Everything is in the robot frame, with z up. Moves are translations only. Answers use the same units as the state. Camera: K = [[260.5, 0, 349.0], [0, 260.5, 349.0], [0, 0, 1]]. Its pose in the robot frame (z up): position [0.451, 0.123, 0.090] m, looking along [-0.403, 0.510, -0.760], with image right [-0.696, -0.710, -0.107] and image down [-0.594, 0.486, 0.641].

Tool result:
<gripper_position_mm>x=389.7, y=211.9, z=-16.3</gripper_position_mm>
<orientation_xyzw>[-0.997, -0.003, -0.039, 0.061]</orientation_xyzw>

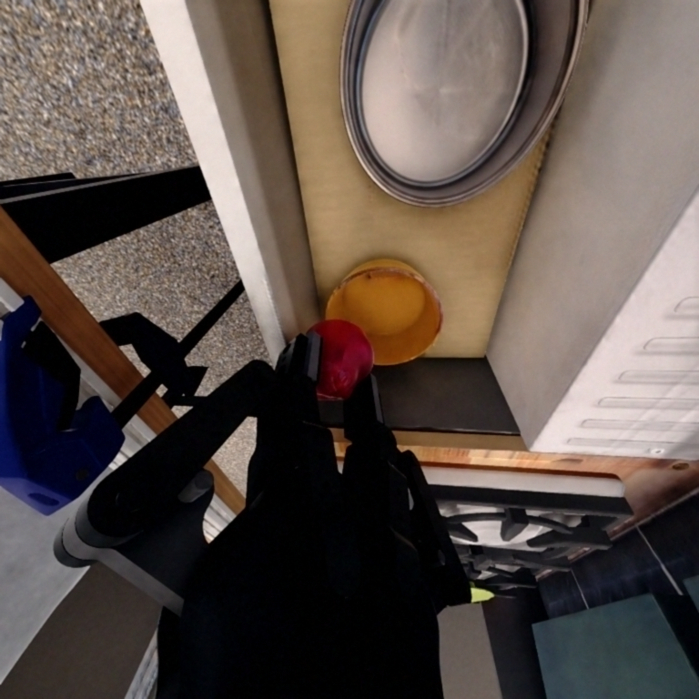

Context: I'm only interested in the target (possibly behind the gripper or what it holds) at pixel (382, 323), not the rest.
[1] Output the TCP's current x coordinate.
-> 389.7
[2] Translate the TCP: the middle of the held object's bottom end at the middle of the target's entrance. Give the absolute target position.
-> x=371.0, y=189.7, z=-43.3
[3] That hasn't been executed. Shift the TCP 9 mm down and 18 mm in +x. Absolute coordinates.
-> x=407.7, y=211.9, z=-25.3
